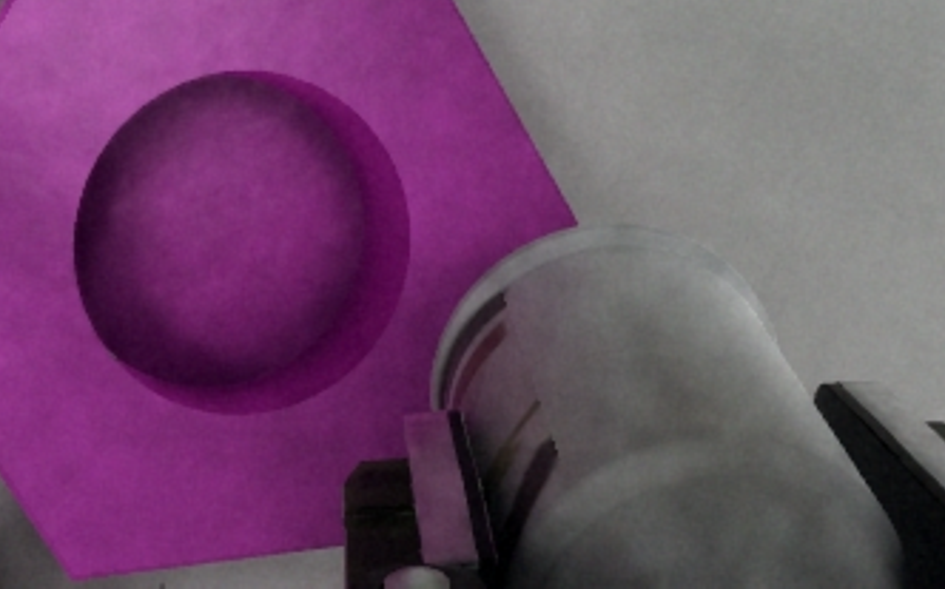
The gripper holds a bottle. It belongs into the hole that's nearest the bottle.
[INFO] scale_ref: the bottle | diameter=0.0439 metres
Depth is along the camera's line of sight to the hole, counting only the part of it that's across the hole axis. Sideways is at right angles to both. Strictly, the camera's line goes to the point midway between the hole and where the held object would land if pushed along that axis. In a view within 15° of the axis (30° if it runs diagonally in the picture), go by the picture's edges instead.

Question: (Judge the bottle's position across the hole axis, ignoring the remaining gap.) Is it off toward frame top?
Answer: No
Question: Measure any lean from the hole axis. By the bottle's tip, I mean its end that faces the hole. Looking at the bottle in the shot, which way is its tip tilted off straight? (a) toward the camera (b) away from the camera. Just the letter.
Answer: b
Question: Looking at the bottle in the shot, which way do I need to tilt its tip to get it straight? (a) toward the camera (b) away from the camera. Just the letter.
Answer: a
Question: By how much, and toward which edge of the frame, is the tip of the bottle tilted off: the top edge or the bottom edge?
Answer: 20° toward the top edge
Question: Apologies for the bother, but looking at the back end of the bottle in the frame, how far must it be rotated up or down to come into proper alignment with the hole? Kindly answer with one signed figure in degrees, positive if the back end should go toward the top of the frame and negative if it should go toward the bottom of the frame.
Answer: +20°
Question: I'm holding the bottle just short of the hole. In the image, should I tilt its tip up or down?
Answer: Down
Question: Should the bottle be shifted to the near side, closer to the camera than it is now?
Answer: Yes
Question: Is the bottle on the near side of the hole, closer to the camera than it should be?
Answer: No
